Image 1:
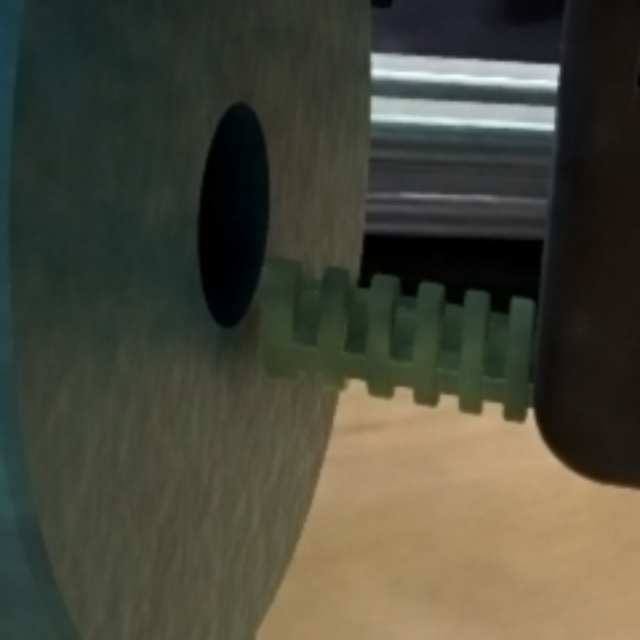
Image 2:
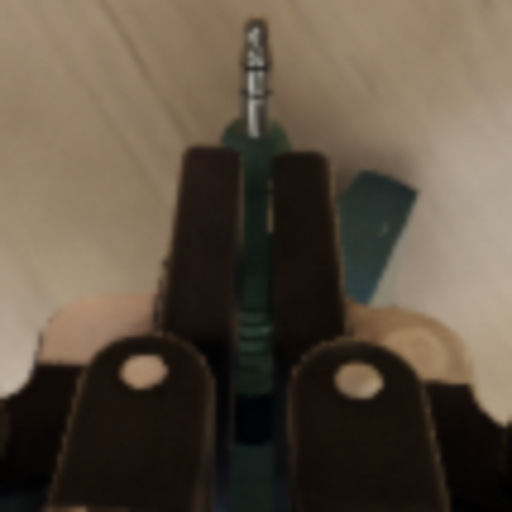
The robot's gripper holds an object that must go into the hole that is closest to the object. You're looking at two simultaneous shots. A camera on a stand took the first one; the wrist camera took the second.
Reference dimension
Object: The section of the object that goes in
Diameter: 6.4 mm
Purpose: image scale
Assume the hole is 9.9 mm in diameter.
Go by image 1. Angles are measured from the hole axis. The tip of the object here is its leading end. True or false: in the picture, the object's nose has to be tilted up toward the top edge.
True
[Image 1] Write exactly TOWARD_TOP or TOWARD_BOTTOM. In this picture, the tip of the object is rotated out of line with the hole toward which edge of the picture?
TOWARD_BOTTOM
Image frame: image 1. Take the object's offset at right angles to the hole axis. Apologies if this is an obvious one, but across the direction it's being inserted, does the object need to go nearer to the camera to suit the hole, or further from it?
nearer
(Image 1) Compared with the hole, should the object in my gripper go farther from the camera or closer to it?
It should go closer to the camera.
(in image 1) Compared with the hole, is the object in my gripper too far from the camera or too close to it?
It's too far from the camera.
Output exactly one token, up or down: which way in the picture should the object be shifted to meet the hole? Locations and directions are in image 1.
up
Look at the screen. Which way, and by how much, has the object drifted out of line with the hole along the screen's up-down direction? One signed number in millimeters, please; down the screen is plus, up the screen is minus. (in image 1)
+4.0 mm
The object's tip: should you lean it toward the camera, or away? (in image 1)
away
